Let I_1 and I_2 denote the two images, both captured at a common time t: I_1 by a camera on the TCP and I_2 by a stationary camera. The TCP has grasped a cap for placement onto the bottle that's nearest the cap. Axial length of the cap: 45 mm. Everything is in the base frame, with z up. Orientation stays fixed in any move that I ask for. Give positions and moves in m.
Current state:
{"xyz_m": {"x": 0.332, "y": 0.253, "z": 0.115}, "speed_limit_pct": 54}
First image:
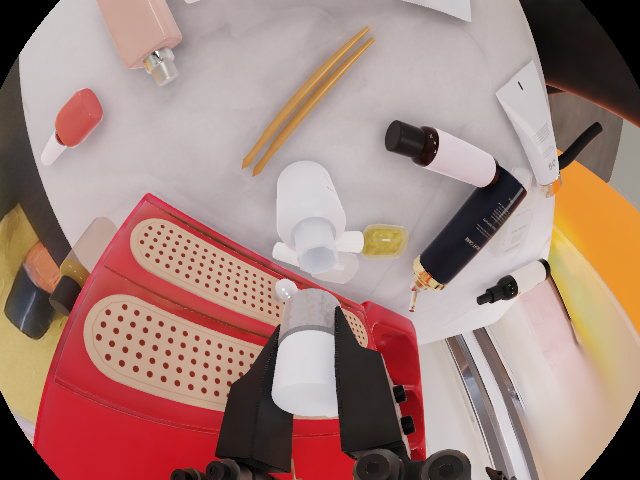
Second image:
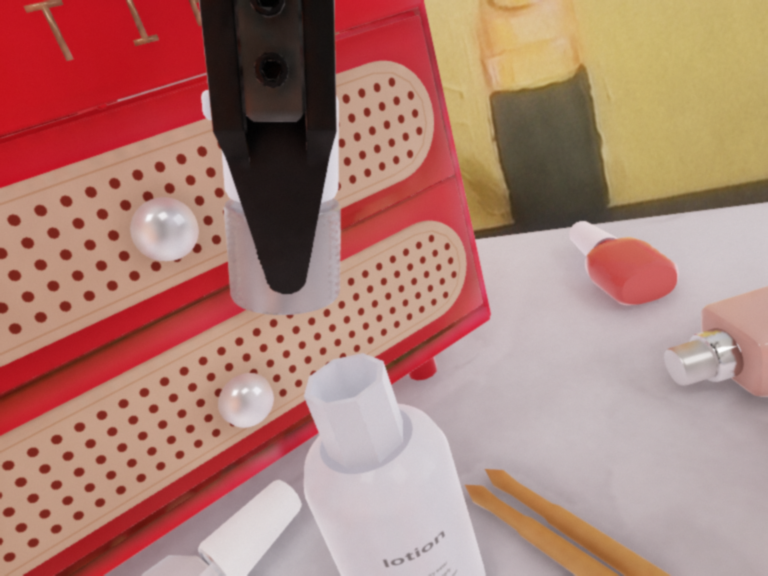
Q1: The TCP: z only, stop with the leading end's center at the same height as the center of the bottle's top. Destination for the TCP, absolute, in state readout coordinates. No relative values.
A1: {"x": 0.332, "y": 0.253, "z": 0.094}
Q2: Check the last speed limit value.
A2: 54%
